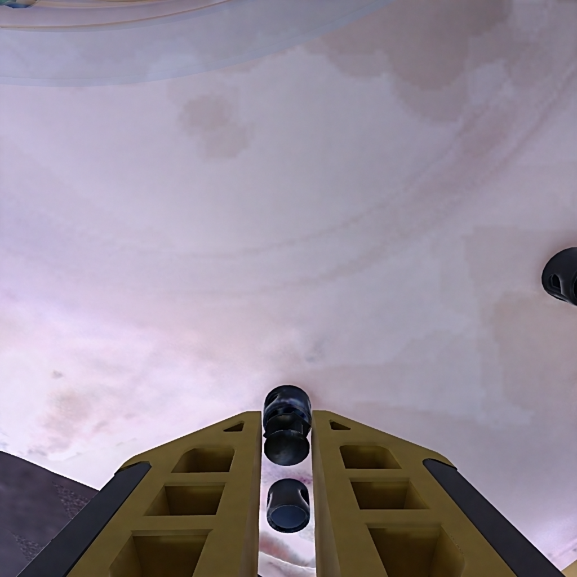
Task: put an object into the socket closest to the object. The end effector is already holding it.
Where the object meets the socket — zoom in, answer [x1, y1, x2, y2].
[230, 370, 330, 470]
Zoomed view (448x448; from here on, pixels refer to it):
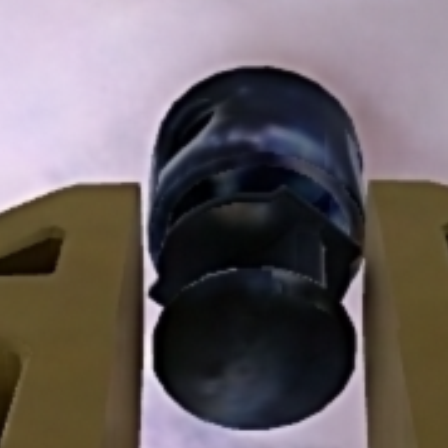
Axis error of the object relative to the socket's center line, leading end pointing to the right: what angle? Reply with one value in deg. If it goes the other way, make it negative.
0
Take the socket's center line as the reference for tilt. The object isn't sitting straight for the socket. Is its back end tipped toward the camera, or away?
Away
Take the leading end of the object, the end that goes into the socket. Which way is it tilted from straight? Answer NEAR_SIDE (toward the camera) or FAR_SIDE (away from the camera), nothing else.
NEAR_SIDE
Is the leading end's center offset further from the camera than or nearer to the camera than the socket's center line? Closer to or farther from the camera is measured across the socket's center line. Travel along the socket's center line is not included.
Nearer
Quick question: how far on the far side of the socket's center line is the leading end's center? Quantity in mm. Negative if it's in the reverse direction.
-3
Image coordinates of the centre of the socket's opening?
(257, 244)
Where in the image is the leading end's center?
(253, 263)
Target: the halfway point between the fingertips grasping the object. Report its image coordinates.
(253, 230)
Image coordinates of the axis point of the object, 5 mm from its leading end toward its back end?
(254, 326)
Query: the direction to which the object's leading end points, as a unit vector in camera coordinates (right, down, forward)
[-0.01, -0.39, 0.92]
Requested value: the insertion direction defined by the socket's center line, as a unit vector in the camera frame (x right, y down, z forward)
[-0.01, -0.32, 0.95]
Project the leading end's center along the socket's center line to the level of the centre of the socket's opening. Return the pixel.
(253, 209)
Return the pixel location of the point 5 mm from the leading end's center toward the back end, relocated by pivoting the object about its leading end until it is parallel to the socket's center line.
(254, 321)
